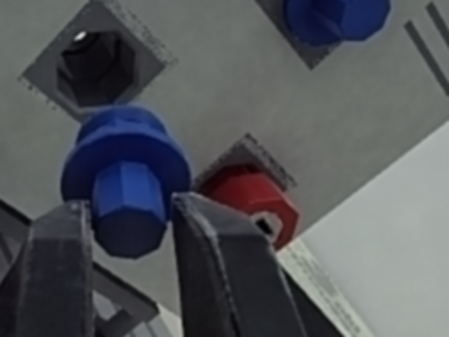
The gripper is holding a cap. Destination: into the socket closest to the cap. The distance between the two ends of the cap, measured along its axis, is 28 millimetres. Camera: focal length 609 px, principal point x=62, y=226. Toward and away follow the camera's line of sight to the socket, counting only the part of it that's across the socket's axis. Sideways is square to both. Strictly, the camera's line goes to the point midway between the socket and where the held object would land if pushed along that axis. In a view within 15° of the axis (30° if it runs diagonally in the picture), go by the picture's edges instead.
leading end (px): x=121, y=141
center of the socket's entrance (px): x=97, y=72
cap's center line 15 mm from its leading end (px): x=125, y=186
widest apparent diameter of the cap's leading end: 88 px
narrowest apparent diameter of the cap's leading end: 74 px
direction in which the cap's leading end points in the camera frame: [0.02, -0.64, 0.77]
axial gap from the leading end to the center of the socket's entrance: 32.0 mm
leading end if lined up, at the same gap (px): x=133, y=138
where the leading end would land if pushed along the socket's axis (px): x=87, y=73
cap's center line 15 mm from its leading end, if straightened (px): x=142, y=183
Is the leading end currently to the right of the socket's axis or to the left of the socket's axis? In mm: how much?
2.3 mm left
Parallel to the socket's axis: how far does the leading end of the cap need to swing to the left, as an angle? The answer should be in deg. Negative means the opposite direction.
11
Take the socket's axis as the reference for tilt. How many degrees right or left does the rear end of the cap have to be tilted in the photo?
11° right.
